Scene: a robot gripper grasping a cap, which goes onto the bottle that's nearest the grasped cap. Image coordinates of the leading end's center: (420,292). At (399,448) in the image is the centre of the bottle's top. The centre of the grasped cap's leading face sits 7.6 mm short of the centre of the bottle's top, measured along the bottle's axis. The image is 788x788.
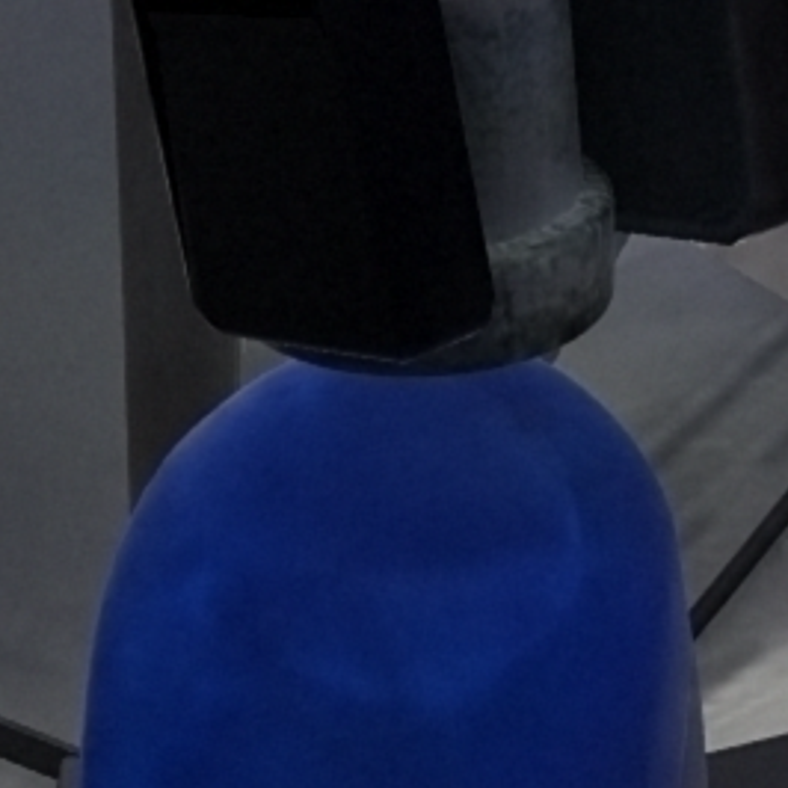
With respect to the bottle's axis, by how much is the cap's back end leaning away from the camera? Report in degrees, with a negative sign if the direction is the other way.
18
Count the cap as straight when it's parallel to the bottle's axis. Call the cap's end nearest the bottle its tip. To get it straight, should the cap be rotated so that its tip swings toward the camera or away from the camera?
Away from the camera
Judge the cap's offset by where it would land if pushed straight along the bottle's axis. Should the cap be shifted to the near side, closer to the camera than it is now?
Yes
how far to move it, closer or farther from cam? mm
closer, 7 mm
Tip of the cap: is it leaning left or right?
Right.
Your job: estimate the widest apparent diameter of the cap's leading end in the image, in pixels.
387 px
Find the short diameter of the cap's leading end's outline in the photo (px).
167 px
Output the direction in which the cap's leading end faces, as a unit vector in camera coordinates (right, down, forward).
[0.02, 0.93, 0.36]
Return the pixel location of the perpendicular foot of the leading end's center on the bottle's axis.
(402,366)
